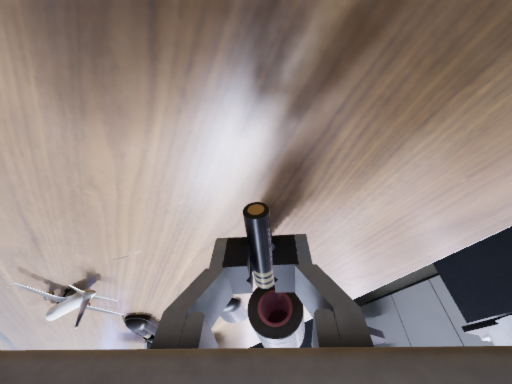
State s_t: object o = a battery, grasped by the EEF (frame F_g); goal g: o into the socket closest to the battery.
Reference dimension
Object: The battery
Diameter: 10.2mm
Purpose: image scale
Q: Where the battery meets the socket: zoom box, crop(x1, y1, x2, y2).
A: crop(180, 200, 340, 360)
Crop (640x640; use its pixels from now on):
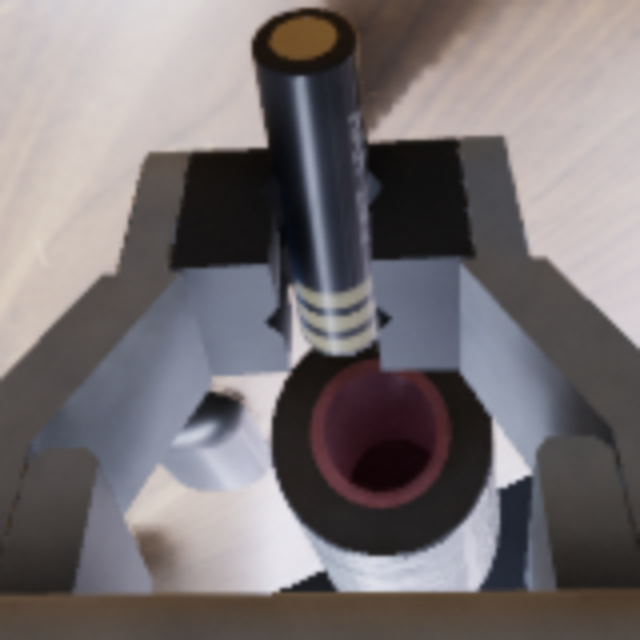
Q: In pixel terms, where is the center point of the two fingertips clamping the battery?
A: (329, 174)
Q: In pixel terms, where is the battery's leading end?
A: (341, 324)
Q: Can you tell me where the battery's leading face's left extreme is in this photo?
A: (300, 335)
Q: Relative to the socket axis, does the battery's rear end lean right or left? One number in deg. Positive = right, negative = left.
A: 6
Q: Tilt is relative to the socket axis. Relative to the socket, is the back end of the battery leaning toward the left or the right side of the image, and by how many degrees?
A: Toward the right side, 6 degrees
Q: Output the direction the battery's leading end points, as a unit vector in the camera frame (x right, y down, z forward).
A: [0.11, 0.83, 0.55]
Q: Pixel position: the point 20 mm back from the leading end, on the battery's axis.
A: (326, 213)
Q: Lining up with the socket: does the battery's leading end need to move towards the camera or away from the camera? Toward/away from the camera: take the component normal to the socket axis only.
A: Towards
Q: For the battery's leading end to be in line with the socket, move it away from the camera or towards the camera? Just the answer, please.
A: Towards
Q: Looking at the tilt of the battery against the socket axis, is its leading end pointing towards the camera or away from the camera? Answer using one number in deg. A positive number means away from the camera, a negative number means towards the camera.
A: -10
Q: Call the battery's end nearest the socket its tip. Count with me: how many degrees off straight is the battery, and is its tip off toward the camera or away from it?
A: 10 degrees, toward the camera.
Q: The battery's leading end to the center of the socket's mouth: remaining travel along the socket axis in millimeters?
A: 18.6 mm
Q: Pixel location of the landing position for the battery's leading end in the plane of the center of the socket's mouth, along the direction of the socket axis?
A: (359, 384)
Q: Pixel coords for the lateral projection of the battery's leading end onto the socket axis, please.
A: (363, 372)
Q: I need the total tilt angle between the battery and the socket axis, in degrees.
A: 11 degrees
